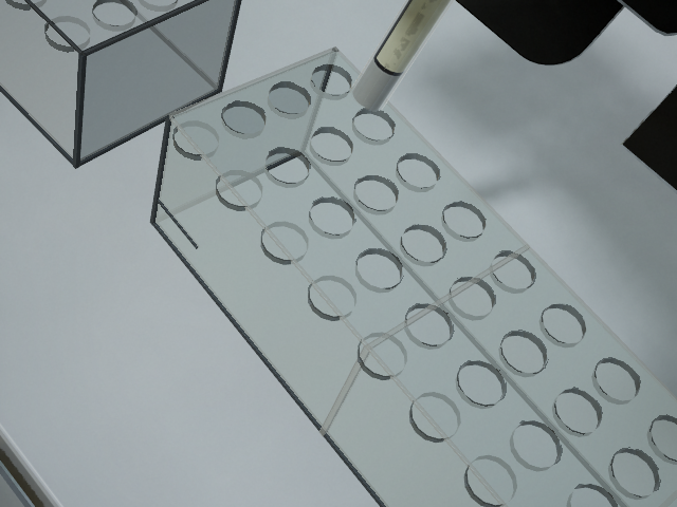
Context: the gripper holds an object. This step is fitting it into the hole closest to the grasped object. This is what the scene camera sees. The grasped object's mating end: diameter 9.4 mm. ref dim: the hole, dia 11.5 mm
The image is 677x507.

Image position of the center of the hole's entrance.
(332, 144)
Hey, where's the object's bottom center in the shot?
(367, 98)
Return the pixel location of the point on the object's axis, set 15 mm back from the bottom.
(394, 54)
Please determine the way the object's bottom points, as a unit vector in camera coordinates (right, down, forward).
[-0.43, 0.60, 0.67]
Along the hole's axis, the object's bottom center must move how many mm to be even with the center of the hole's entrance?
18.9 mm
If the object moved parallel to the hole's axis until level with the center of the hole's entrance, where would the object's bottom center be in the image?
(349, 147)
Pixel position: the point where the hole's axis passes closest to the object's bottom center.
(348, 94)
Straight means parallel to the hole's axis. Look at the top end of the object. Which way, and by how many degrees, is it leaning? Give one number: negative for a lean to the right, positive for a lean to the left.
-11°
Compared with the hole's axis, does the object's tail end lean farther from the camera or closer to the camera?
Farther
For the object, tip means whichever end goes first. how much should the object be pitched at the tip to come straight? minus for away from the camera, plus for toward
-7°
